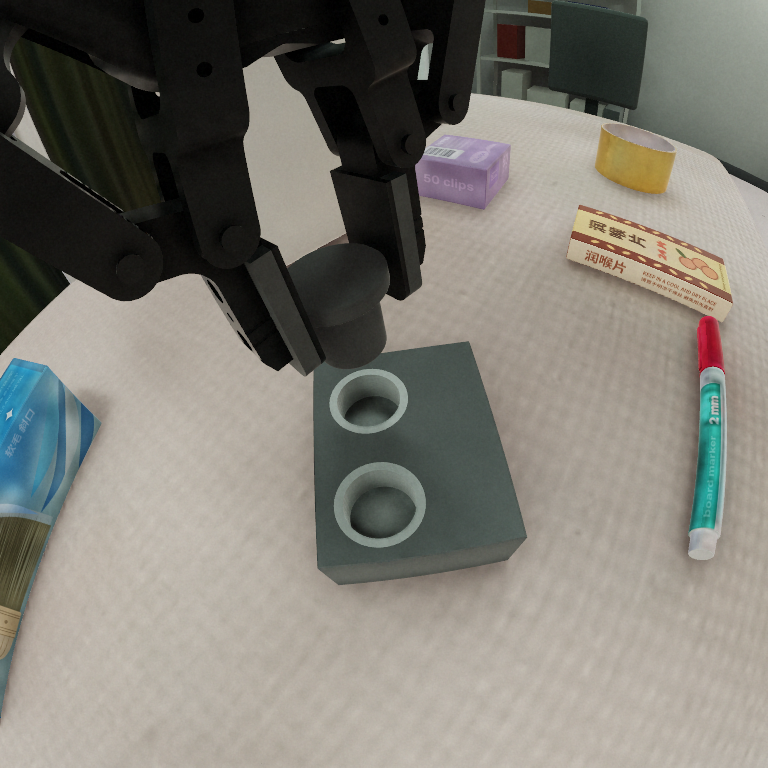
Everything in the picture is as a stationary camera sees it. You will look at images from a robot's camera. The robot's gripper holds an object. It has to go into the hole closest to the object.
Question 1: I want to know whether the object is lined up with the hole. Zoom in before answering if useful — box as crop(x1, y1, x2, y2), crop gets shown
crop(240, 270, 480, 510)
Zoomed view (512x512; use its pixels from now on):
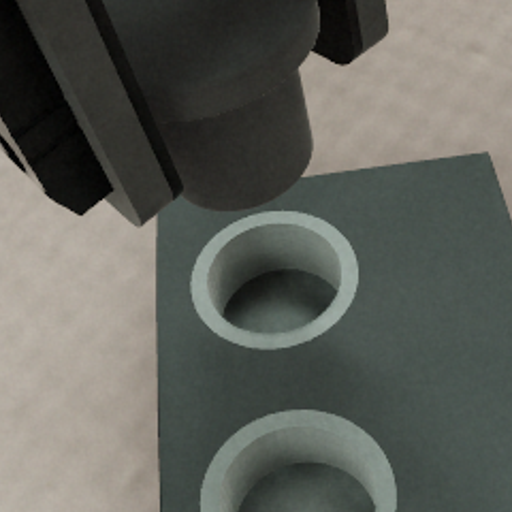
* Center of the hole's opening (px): [273, 276]
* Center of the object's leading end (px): [242, 159]
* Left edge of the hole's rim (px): [207, 290]
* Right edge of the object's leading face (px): [313, 140]
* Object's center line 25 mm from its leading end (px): [196, 22]
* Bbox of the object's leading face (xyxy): [171, 109, 314, 216]
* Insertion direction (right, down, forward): [0.09, 0.61, 0.79]
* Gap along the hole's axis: 31.6 mm
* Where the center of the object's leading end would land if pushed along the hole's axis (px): [269, 285]
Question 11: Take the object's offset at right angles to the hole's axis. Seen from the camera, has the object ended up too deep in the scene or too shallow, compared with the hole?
Too shallow
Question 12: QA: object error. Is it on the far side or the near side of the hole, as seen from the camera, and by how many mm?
Near side, 1.7 mm
